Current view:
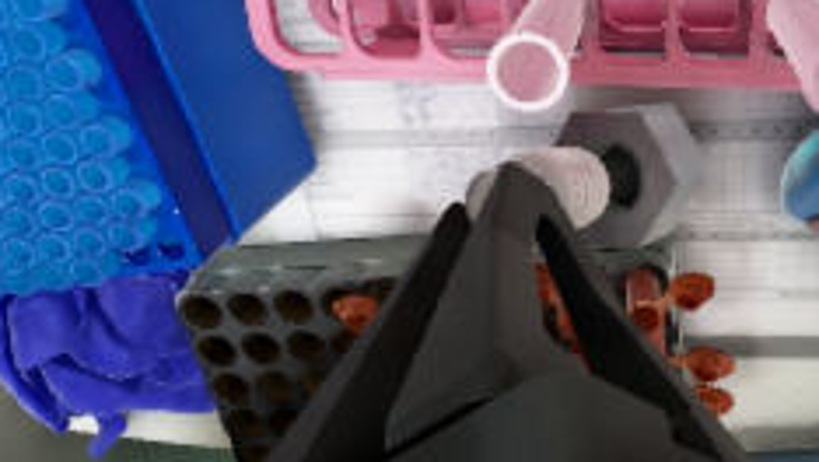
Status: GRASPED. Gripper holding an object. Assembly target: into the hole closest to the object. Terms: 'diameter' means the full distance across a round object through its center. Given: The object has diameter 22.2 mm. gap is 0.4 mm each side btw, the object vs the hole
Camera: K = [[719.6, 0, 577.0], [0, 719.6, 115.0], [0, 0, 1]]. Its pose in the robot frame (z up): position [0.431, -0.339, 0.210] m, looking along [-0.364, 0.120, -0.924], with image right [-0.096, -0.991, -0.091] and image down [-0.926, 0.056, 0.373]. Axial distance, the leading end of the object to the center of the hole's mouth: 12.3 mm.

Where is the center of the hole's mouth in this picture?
(604, 178)

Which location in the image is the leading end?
(576, 185)

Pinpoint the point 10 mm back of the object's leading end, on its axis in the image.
(559, 189)

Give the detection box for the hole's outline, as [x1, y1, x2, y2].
[568, 139, 641, 218]

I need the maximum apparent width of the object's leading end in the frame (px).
78 px

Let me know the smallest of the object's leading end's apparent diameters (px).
69 px

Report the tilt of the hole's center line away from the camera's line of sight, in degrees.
21°

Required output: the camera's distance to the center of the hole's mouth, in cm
21.1 cm

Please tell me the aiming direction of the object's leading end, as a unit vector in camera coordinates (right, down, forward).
[0.45, 0.00, 0.89]

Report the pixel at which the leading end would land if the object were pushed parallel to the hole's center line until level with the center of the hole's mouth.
(592, 182)

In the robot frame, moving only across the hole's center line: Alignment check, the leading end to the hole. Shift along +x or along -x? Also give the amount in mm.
+x, 1.3 mm

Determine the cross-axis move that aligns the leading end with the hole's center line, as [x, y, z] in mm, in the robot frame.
[1.3, -3.6, 0.5]

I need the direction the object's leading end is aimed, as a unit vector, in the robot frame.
[-0.36, -0.34, -0.87]

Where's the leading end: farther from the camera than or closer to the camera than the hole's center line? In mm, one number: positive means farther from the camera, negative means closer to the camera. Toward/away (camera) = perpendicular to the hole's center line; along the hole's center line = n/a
3.8

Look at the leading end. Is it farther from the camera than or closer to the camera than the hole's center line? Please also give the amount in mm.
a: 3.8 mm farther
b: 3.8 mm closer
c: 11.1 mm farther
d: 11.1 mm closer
a
